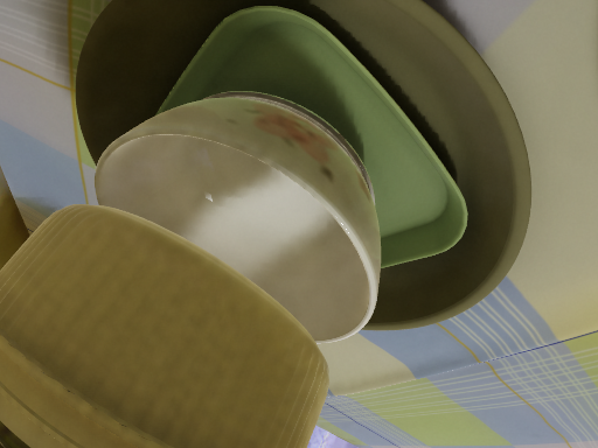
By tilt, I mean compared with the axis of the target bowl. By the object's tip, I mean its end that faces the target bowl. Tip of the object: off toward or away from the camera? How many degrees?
Toward, 11.1°
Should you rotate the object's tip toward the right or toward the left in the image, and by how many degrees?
Toward the left, 2.0°
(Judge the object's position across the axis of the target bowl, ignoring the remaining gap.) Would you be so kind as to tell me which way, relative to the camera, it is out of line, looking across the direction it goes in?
Toward the camera
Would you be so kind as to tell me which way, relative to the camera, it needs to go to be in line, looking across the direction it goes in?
Away from the camera
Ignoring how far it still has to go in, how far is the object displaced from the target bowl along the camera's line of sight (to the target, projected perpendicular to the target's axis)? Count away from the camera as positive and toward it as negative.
-15.0 mm
